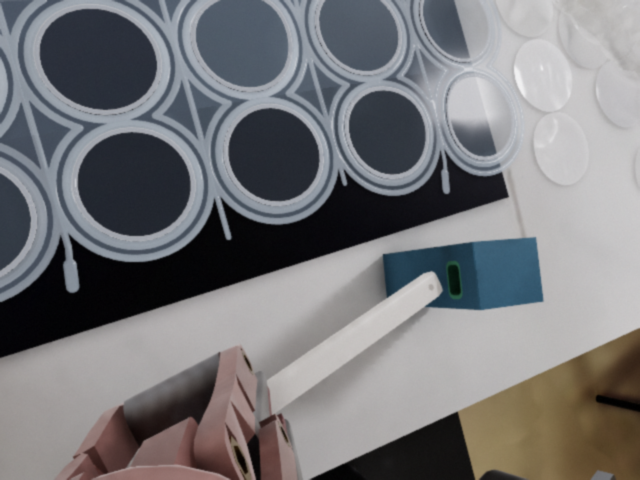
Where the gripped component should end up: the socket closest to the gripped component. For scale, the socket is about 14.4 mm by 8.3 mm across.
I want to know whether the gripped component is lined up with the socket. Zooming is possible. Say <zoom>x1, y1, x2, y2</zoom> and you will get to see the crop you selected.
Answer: <zoom>330, 200, 480, 350</zoom>
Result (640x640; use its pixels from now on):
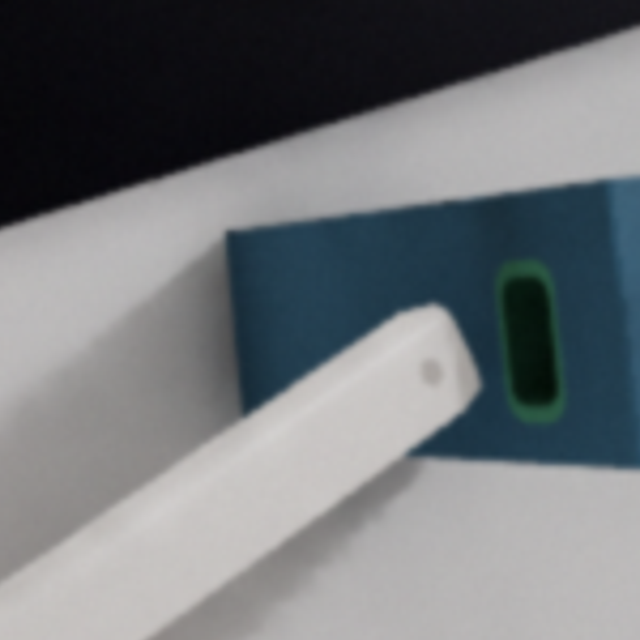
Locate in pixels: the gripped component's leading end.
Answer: (455, 345)
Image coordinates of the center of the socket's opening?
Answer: (529, 341)
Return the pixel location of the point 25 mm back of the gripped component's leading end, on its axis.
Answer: (298, 455)
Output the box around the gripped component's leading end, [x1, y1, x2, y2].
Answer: [424, 300, 487, 390]
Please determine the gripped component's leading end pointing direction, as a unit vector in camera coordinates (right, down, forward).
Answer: [0.76, -0.41, 0.50]
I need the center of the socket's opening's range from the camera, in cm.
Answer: 24.3 cm
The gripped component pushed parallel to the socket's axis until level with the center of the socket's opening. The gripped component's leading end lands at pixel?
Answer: (528, 337)
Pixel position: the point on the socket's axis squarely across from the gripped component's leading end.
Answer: (457, 349)
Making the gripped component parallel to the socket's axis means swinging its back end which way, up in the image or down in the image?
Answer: up
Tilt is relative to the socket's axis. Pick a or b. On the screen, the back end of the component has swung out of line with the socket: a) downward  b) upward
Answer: a
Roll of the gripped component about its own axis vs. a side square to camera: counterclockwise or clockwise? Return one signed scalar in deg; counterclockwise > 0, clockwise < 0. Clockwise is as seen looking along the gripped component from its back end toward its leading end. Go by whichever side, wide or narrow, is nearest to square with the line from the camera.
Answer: -19
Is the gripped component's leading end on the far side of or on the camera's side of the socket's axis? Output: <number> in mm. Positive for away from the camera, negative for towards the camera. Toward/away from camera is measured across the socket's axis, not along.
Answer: 0.2
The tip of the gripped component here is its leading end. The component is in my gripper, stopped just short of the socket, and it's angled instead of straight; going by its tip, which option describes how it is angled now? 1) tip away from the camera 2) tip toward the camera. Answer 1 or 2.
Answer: 1
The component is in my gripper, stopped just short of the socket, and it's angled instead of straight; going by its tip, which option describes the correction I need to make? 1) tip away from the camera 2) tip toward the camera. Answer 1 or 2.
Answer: 2
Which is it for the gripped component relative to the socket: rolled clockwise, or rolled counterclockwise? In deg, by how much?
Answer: 2° counterclockwise
